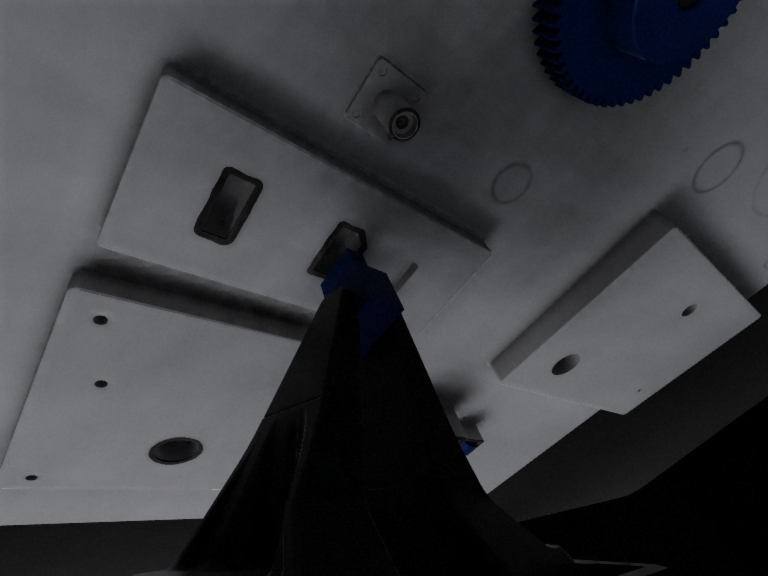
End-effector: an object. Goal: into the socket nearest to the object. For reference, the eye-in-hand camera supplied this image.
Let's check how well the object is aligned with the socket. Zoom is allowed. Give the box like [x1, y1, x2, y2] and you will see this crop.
[260, 180, 440, 360]
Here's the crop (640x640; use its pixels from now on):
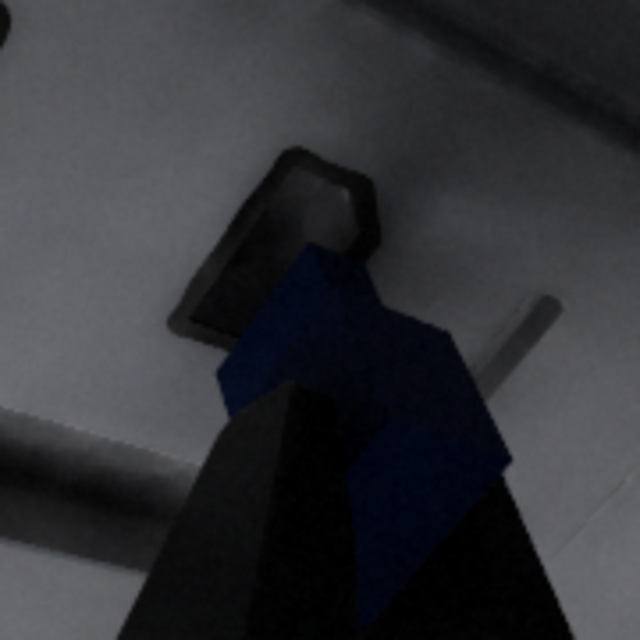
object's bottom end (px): (298, 322)
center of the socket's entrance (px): (285, 264)
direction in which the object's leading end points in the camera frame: [-0.31, -0.65, 0.70]
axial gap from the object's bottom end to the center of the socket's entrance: 3.8 mm
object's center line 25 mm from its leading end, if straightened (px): (369, 516)
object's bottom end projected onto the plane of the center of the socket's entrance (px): (288, 297)

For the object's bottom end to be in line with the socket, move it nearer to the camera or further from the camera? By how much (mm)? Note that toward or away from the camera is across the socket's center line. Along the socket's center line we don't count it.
nearer, 3.9 mm

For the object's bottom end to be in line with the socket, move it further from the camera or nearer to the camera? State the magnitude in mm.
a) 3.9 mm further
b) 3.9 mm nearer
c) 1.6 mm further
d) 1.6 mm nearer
b
